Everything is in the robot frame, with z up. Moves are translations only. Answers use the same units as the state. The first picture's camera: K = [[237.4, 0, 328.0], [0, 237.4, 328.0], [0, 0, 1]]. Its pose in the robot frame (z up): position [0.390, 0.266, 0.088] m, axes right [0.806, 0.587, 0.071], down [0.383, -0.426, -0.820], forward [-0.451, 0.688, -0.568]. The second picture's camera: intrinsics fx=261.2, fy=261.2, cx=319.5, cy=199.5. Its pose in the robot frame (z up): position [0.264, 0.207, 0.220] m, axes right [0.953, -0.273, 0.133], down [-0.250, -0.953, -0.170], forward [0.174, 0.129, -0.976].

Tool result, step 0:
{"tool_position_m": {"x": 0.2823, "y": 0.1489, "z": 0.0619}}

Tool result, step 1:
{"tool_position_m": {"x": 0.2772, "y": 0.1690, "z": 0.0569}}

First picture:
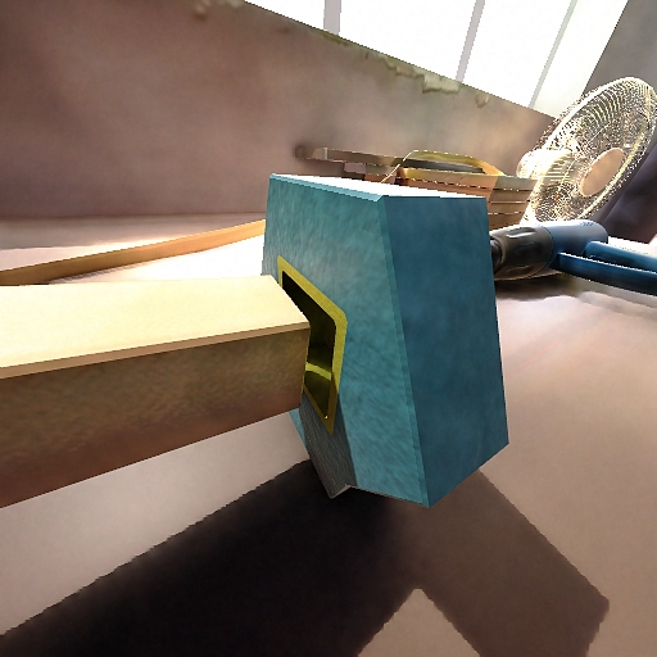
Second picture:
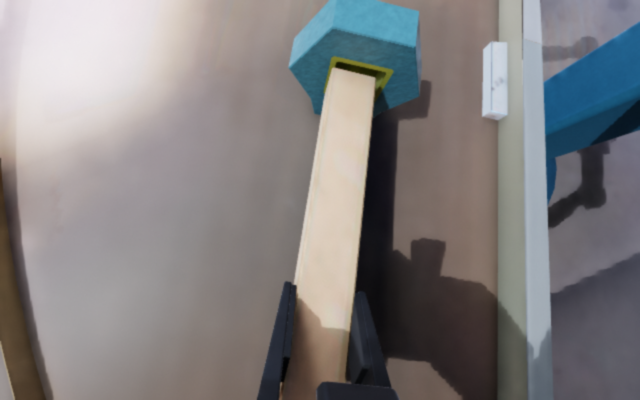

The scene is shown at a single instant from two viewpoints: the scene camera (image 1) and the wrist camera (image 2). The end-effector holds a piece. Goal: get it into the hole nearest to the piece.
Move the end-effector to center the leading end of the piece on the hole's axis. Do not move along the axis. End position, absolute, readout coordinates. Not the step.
{"x": 0.2813, "y": 0.1671, "z": 0.0576}
